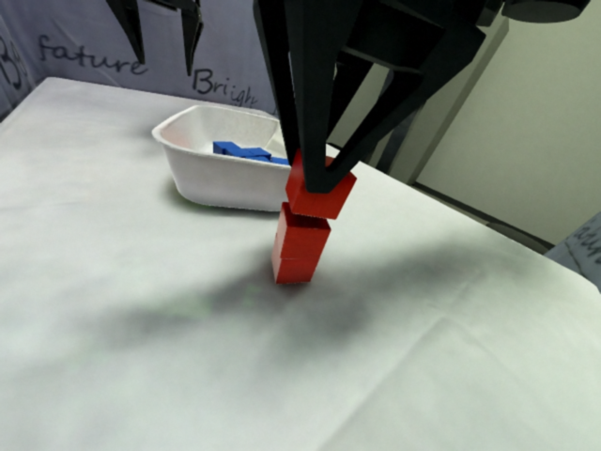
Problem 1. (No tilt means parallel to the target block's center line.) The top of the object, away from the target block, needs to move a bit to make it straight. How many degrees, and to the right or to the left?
4.6° to the left
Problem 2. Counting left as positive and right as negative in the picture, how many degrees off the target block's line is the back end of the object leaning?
-4.6°
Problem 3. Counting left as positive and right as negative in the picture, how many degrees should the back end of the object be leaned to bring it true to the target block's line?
4.6°
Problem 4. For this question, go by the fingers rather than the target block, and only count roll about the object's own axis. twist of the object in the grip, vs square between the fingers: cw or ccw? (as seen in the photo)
cw
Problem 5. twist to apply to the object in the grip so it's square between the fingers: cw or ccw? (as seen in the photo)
ccw
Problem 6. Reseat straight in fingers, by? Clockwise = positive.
-8.3°
